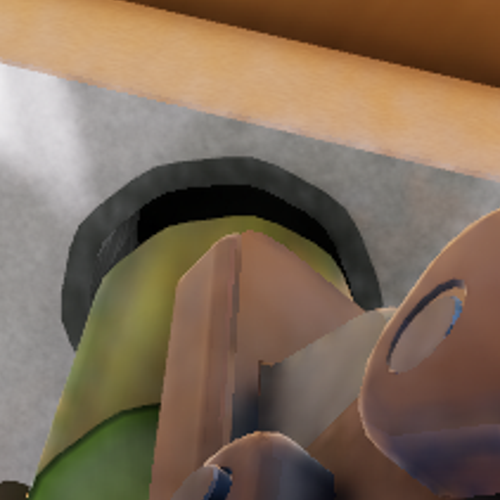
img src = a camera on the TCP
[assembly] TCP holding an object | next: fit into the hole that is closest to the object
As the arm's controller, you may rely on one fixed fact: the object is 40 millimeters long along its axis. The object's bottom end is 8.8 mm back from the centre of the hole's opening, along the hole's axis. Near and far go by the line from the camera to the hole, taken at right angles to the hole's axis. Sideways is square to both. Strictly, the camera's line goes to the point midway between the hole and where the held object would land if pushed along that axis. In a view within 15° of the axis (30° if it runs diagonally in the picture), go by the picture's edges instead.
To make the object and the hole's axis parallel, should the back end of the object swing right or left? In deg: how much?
left, 6.2 degrees

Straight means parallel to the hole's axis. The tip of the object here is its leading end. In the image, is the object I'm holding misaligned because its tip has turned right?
No

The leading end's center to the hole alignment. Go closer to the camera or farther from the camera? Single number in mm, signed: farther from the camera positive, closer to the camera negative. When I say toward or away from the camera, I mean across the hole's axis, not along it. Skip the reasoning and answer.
0.7
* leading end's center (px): (226, 345)
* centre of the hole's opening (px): (222, 310)
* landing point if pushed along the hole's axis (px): (240, 311)
